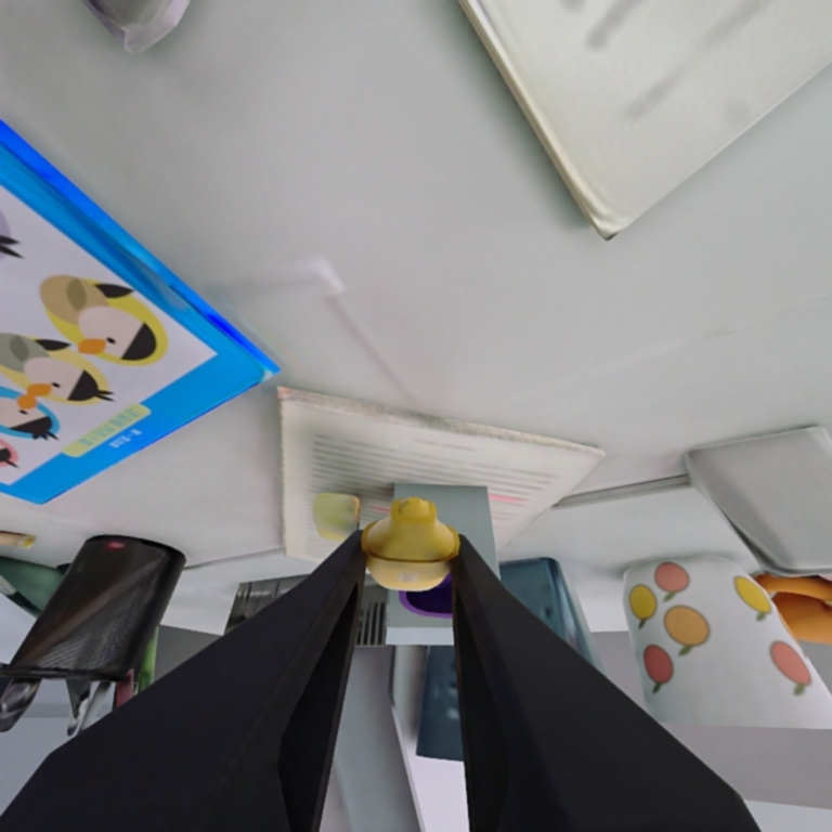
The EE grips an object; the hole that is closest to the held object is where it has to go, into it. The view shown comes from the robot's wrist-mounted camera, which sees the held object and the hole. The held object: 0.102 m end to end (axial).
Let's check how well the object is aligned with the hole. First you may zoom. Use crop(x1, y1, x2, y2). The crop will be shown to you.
crop(250, 380, 520, 650)
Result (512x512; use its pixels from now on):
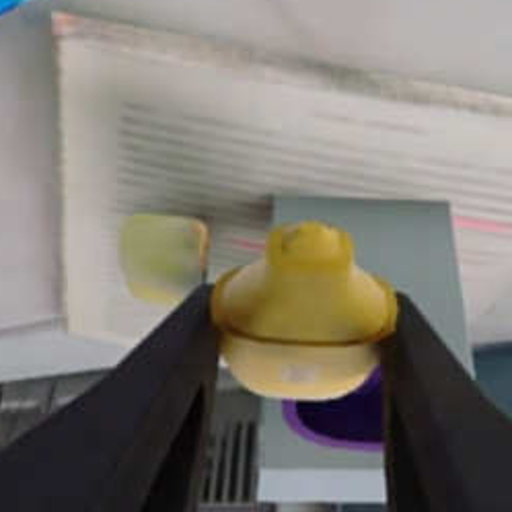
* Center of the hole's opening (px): [365, 400]
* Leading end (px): [297, 371]
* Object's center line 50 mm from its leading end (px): [301, 329]
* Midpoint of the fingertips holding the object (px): [302, 318]
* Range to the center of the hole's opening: 17.4 cm
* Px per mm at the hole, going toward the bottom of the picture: 4.7
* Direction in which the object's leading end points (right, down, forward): [-0.03, 0.52, 0.86]
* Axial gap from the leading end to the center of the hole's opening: 9 mm
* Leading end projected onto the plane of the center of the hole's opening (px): [295, 382]
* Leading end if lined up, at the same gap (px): [371, 389]

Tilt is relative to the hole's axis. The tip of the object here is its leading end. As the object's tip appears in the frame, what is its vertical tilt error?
Tip tilted up

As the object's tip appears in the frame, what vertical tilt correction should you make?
Tip tilted down

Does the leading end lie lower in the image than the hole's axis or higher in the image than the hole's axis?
Higher

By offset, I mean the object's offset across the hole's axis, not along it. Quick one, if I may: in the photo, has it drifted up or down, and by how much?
Up, 4 mm
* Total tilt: 8 degrees
